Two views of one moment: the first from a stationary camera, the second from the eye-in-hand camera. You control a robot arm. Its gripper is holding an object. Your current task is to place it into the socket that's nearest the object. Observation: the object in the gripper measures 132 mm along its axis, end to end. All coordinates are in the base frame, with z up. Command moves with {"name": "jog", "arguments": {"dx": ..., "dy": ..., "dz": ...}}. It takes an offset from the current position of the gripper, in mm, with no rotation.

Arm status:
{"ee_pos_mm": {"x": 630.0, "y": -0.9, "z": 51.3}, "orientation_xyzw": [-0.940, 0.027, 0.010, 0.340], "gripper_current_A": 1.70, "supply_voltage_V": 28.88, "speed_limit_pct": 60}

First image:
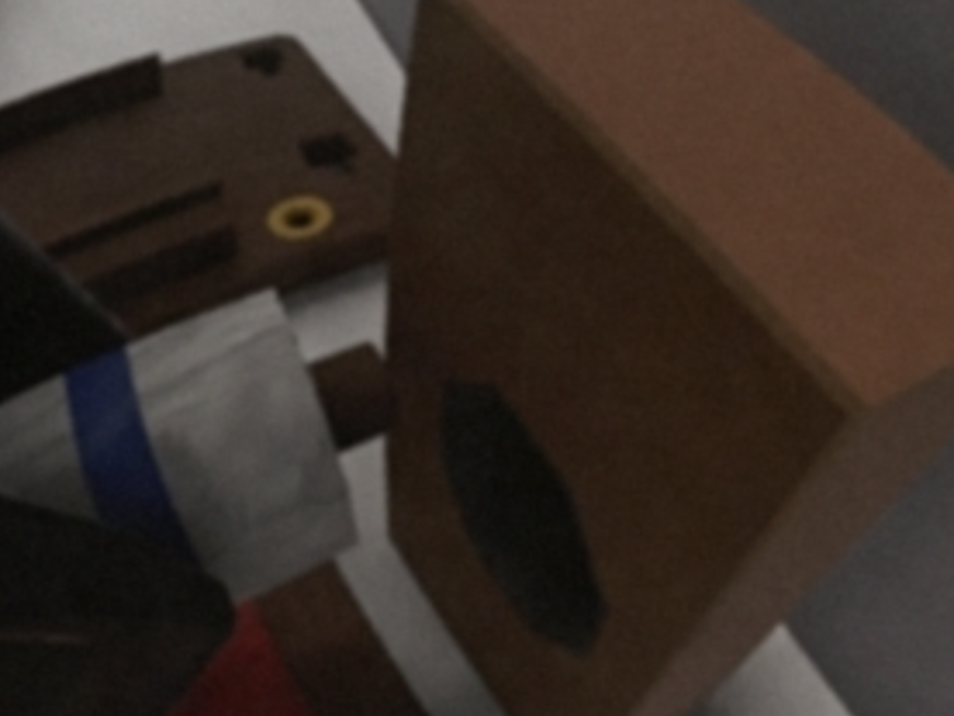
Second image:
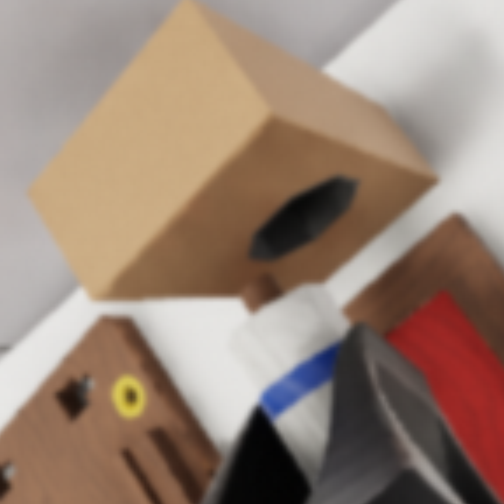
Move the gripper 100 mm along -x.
{"name": "jog", "arguments": {"dx": -100.0, "dy": 0.0, "dz": 0.0}}
